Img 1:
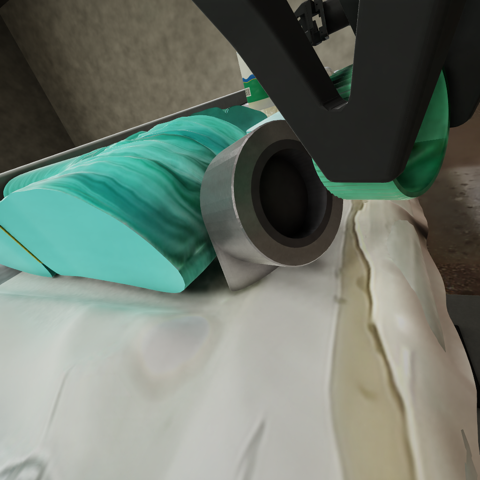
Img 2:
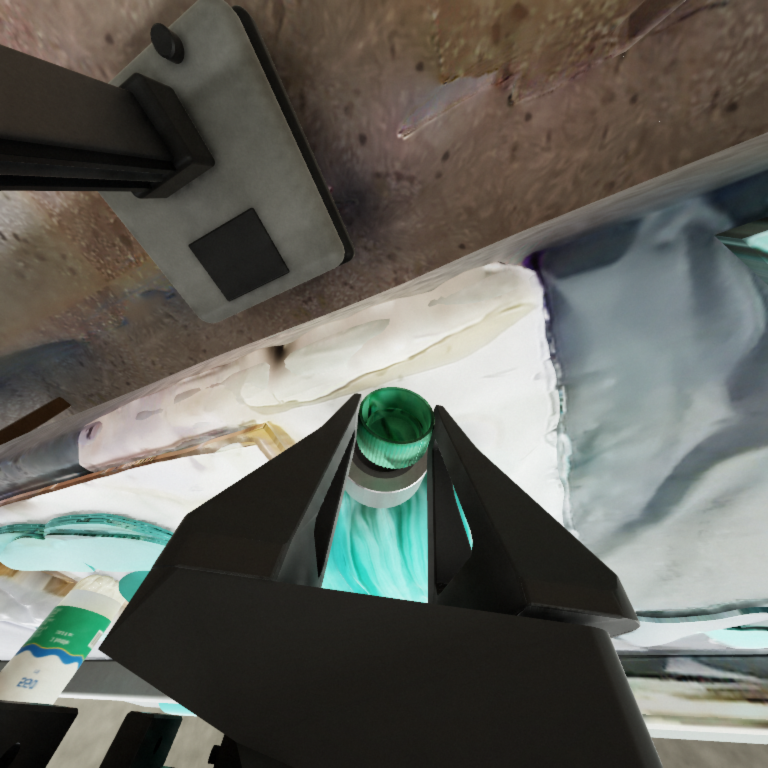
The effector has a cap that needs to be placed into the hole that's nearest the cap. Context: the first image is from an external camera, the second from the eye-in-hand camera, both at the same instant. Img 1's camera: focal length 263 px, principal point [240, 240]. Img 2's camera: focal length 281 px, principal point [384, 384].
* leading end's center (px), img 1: [347, 138]
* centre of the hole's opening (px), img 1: [296, 193]
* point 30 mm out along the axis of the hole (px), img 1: [373, 176]
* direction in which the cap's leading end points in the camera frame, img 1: [-0.56, -0.13, 0.82]
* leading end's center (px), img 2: [391, 438]
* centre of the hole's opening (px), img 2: [384, 442]
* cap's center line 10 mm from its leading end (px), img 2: [394, 423]
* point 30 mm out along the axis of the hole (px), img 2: [389, 412]
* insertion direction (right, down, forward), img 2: [-0.08, 0.63, 0.78]
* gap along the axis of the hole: 28 mm
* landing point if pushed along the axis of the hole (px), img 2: [386, 464]
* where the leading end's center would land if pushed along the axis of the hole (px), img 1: [278, 165]
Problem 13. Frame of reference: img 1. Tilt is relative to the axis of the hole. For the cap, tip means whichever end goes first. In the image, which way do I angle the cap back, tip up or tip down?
Tip down
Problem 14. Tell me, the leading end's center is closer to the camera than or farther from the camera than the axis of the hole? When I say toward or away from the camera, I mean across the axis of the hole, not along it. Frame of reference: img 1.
closer
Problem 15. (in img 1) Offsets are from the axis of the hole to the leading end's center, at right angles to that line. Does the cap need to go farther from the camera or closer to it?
Farther from the camera, by 5 mm.
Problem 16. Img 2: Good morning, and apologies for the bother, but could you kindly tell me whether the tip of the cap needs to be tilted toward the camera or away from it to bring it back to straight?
Away
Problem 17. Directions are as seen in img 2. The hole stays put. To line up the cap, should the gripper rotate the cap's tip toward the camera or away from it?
Rotate the tip 9° away from the camera.
